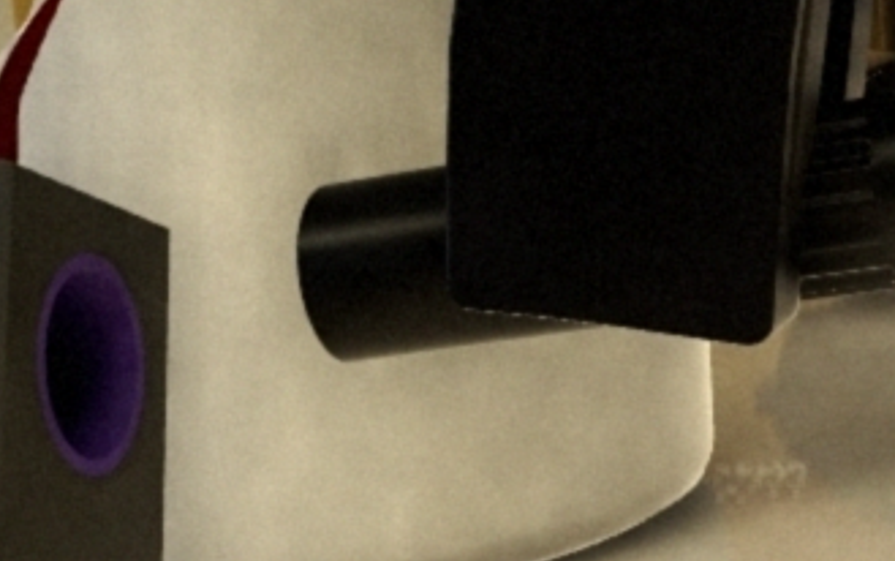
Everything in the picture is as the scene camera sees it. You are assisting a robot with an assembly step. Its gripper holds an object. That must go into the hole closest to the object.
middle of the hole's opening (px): (93, 363)
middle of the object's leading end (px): (336, 274)
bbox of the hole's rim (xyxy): [45, 268, 137, 460]
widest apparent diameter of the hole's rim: 192 px
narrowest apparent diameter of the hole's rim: 92 px
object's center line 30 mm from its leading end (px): (746, 212)
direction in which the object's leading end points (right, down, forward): [-0.94, 0.16, 0.30]
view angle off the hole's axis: 62 degrees
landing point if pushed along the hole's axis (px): (125, 291)
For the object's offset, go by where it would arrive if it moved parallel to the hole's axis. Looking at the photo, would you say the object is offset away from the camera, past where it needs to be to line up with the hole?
Yes
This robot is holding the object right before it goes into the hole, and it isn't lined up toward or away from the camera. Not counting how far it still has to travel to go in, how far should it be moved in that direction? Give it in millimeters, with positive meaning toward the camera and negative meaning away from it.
+5 mm
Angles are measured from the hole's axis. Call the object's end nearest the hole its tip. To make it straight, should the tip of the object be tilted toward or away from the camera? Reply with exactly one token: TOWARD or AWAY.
TOWARD
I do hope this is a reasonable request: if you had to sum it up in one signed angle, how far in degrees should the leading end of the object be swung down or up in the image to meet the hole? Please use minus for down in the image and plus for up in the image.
+3°
